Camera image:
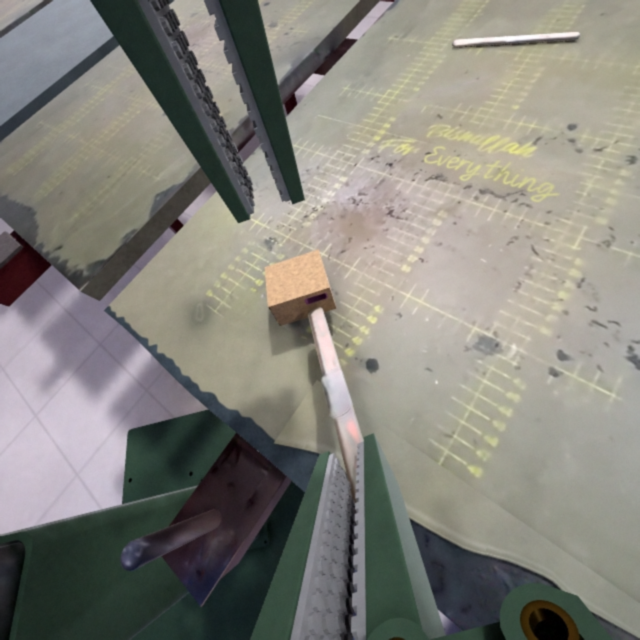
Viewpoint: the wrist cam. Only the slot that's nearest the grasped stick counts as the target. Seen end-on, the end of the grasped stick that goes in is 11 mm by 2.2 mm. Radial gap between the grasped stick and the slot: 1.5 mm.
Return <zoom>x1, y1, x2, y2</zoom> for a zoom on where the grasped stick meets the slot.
<zoom>260, 270, 360, 370</zoom>
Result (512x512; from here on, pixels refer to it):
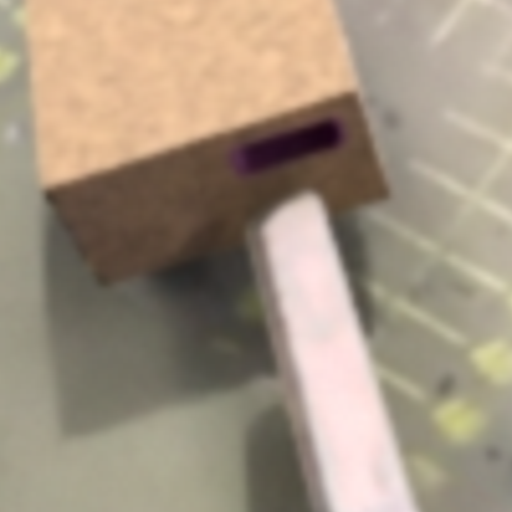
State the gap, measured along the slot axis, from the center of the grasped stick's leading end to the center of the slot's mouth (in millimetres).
5
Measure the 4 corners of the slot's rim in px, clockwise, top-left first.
(232, 150), (333, 118), (342, 143), (243, 175)
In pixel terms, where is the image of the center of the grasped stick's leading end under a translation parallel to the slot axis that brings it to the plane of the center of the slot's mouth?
(273, 176)
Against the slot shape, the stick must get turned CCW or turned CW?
CW
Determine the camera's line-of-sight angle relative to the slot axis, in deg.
45.7
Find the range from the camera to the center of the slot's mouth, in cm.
19.2 cm
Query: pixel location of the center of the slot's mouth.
(288, 147)
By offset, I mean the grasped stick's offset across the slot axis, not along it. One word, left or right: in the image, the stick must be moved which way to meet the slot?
right
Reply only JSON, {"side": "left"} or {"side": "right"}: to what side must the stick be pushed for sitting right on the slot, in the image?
{"side": "right"}
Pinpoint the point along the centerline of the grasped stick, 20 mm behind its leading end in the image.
(308, 308)
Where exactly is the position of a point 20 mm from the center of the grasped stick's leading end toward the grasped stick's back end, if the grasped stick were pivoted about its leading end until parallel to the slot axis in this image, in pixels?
(306, 320)
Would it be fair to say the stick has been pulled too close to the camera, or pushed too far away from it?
pushed
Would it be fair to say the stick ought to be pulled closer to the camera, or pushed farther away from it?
pulled
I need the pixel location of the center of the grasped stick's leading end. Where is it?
(279, 203)
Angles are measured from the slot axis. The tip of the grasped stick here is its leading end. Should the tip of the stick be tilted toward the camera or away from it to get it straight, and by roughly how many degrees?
Toward the camera, 6.2°
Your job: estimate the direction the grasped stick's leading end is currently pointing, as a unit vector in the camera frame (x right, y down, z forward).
[-0.19, -0.67, 0.72]
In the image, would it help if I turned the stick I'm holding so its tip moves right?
Yes
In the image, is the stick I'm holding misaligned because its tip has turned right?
No
